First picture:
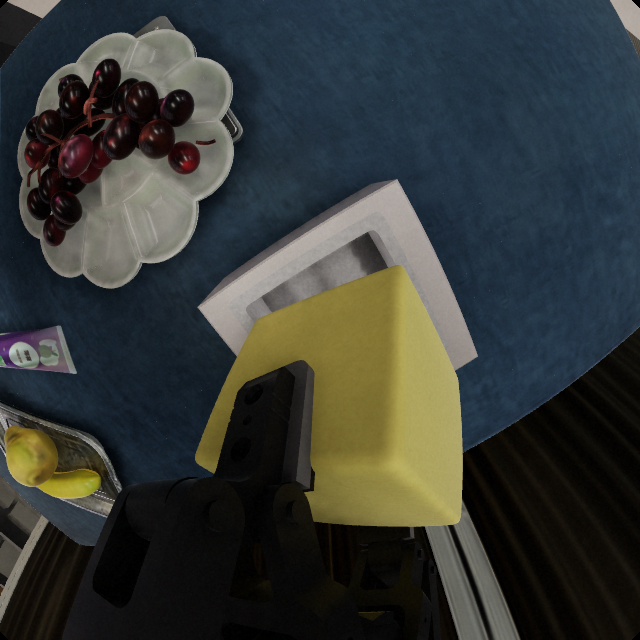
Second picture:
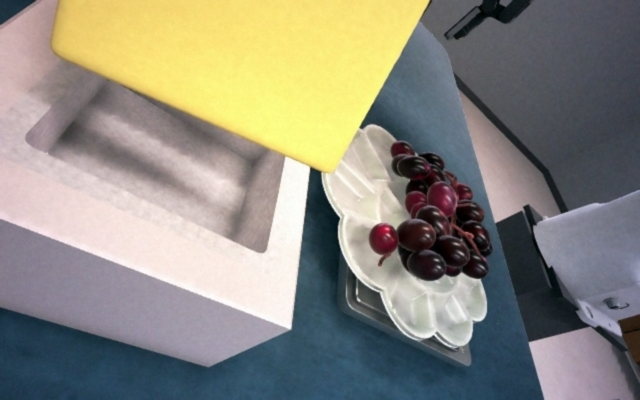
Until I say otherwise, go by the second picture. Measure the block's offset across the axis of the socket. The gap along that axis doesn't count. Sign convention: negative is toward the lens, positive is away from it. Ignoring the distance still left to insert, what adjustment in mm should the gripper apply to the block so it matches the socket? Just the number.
3.4

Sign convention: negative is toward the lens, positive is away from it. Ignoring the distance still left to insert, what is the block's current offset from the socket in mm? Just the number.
-3.4

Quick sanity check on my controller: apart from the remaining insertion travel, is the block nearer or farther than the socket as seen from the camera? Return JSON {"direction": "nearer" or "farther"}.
{"direction": "nearer"}

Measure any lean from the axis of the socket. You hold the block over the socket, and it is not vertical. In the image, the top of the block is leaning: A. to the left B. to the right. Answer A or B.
A

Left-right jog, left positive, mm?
-1.5 mm

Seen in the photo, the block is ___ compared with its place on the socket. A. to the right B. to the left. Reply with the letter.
B

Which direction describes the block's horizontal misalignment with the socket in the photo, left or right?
Left

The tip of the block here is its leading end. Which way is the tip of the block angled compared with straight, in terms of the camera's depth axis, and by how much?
Toward the camera, 23°
